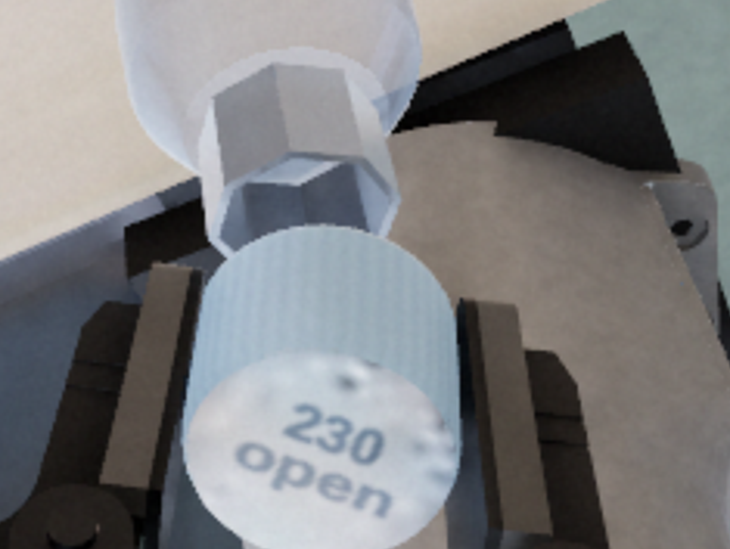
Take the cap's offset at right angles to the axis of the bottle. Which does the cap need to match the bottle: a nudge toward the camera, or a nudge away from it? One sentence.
It needs a nudge away from the camera.
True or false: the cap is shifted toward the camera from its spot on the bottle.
True
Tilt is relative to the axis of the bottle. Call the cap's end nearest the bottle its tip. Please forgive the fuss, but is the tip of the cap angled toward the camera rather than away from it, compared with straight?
No
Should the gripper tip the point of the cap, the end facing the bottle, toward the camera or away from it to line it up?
Toward the camera
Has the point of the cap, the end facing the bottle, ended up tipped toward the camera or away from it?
Away from it
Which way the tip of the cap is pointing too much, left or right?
It points too much to the right.
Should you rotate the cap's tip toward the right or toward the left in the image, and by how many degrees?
Toward the left, 9°
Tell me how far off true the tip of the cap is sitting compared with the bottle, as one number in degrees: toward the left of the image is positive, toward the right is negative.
-9°
